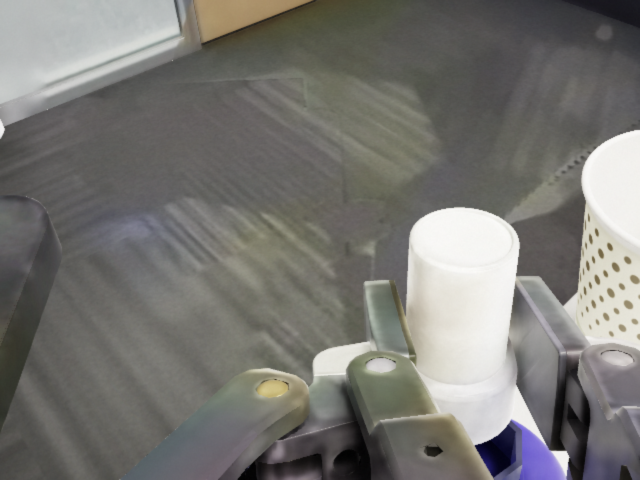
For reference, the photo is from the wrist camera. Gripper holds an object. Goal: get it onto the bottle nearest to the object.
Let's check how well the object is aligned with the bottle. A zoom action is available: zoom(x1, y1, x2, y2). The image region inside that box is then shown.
zoom(270, 110, 640, 480)
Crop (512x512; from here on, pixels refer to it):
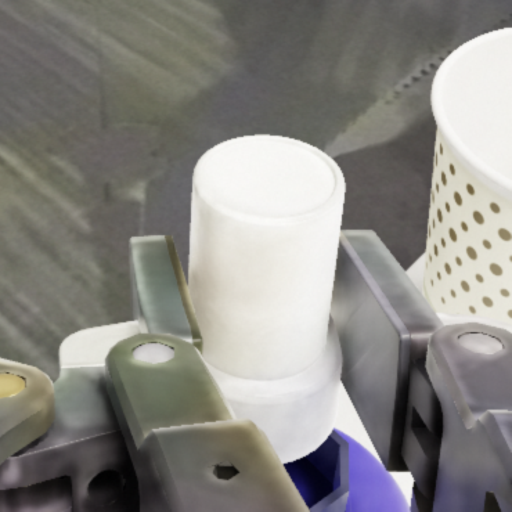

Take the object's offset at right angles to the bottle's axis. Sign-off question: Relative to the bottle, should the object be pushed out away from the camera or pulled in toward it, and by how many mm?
In toward the camera, 7.9 mm

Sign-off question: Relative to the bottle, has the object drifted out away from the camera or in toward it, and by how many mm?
Out away from the camera, 7.9 mm

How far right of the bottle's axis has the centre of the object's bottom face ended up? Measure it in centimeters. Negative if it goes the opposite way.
-0.61

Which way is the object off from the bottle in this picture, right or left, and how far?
Left, 6.1 mm

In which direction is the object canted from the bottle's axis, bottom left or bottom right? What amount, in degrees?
0°

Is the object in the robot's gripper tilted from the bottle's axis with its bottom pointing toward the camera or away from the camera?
Toward

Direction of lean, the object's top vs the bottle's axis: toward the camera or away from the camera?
Away
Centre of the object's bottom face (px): (249, 398)
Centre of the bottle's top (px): (281, 458)
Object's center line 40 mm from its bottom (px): (266, 212)
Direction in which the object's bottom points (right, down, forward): [0.04, 0.80, 0.59]
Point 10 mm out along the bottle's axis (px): (285, 422)
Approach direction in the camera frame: [0.07, 0.75, 0.66]
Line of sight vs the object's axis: 42°
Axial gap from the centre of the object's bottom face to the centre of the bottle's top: 0.43 cm
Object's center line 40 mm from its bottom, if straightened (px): (262, 228)
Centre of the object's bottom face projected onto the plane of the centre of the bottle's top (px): (248, 413)
